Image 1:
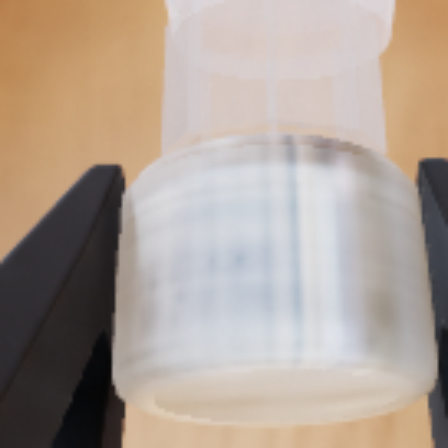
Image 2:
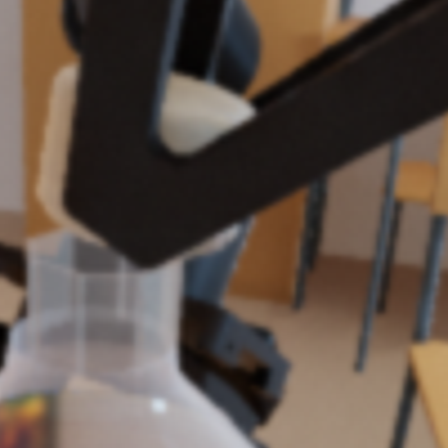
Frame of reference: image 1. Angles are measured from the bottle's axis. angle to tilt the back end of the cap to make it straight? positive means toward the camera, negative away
-8°
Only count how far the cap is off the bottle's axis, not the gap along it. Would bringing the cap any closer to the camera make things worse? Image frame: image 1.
Yes
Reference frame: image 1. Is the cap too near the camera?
Yes
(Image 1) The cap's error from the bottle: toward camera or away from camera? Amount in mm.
Toward camera, 4.8 mm.
